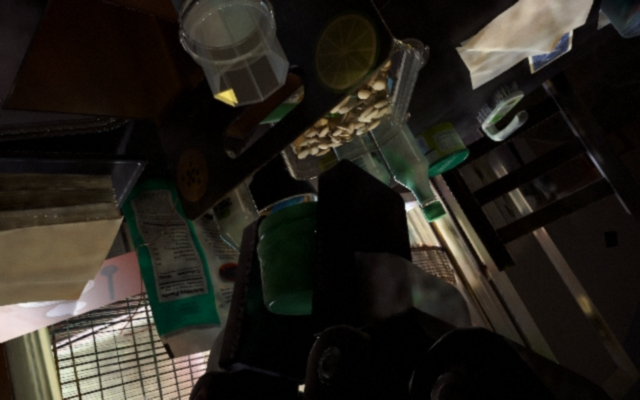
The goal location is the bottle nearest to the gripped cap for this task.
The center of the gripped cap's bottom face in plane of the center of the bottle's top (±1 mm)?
no
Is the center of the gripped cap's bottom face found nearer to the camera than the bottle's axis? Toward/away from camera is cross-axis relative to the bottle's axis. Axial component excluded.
no
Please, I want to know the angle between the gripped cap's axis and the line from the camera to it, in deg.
66
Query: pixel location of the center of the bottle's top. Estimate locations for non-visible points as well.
(251, 80)
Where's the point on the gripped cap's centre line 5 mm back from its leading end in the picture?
(312, 243)
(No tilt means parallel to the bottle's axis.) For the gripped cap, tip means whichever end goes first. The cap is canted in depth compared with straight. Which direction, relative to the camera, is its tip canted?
Away from the camera
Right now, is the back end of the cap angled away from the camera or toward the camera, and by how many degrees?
Toward the camera, 11 degrees
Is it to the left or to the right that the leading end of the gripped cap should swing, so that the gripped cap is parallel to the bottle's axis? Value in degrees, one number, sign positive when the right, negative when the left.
-13
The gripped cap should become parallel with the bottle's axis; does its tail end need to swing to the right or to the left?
right
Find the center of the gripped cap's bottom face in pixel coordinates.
(309, 224)
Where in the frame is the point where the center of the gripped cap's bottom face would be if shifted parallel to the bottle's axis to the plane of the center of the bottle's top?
(254, 99)
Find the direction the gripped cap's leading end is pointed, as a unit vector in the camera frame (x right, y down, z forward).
[-0.15, -0.87, 0.47]
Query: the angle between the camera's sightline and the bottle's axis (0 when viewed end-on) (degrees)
54
